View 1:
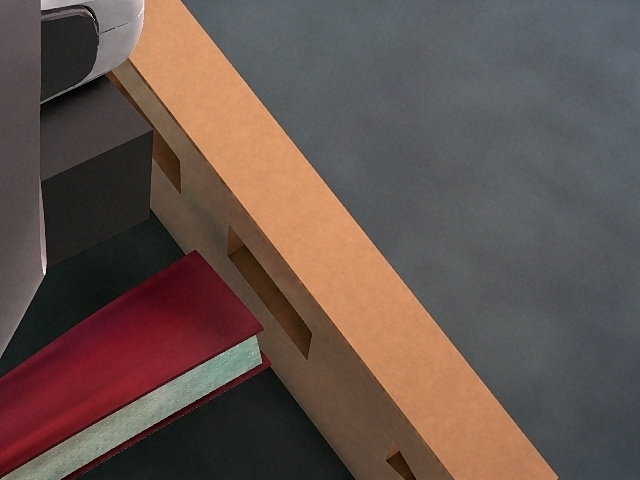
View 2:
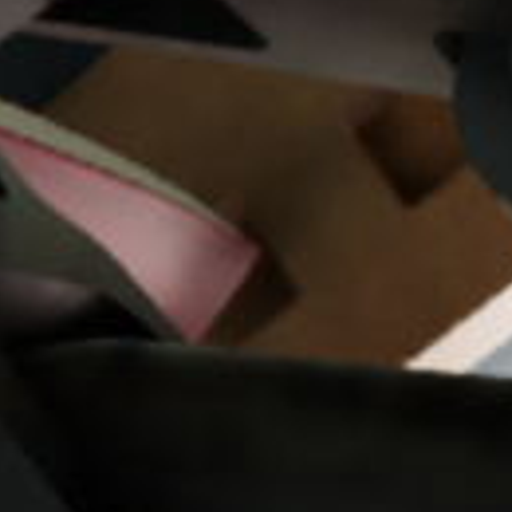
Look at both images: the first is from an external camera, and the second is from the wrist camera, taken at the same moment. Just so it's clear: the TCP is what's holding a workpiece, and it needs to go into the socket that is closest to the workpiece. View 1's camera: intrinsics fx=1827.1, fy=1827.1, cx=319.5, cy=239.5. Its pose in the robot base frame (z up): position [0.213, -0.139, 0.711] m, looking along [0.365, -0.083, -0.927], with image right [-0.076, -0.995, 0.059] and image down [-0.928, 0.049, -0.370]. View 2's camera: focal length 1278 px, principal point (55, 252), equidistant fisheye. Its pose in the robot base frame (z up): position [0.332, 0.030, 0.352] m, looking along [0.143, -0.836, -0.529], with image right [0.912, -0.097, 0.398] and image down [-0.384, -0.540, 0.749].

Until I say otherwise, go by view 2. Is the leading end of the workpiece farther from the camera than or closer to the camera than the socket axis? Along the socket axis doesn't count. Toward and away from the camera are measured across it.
closer

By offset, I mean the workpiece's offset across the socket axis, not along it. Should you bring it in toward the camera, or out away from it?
Out away from it

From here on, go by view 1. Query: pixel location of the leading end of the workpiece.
(234, 306)

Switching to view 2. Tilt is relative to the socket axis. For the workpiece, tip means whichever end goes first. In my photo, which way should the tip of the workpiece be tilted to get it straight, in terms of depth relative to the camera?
Toward the camera

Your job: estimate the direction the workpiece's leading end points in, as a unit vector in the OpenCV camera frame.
[0.55, 0.23, 0.80]

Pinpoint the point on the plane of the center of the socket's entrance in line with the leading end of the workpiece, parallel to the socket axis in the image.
(197, 312)

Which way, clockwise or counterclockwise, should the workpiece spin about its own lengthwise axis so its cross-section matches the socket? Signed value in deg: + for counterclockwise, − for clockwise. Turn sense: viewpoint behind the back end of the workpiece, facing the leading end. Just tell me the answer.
-18

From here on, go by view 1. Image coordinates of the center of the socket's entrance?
(268, 292)

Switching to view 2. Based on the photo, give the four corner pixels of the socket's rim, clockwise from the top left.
(80, 317), (234, 191), (301, 297), (135, 423)

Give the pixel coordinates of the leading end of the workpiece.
(168, 299)

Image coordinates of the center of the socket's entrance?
(185, 307)

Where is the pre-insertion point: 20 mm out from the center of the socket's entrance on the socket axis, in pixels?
(126, 281)

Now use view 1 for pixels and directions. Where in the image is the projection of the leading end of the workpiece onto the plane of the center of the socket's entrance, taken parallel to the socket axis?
(265, 285)

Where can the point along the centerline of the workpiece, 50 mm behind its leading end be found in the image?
(76, 408)

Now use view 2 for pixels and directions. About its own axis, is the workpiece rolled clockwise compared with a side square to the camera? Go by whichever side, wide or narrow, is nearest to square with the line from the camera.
yes

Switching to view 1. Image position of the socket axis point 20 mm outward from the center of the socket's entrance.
(207, 333)

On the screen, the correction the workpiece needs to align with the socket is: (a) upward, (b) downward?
(b) downward

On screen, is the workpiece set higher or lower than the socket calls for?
higher

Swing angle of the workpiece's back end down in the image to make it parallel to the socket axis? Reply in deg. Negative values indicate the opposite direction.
1

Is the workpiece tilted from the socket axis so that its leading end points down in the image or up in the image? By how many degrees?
down, 1°

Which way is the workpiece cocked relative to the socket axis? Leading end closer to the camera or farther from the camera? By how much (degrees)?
farther, 1°

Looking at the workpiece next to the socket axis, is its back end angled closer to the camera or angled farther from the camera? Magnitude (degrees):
closer, 1°
